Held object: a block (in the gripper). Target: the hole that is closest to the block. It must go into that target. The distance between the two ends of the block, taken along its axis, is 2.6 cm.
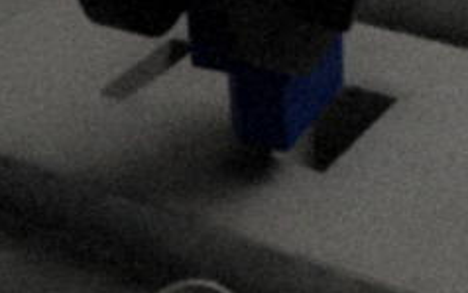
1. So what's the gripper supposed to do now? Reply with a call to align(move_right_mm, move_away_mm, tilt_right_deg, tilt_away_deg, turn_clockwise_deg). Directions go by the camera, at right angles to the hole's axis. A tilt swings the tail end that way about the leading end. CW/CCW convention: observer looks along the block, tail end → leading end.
align(4.7, 2.6, 1, 0, 0)
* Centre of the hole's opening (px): (325, 123)
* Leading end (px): (285, 110)
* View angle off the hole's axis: 58.2 degrees
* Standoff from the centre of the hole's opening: 3.4 mm
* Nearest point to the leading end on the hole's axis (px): (325, 98)
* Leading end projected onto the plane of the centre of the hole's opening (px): (286, 135)
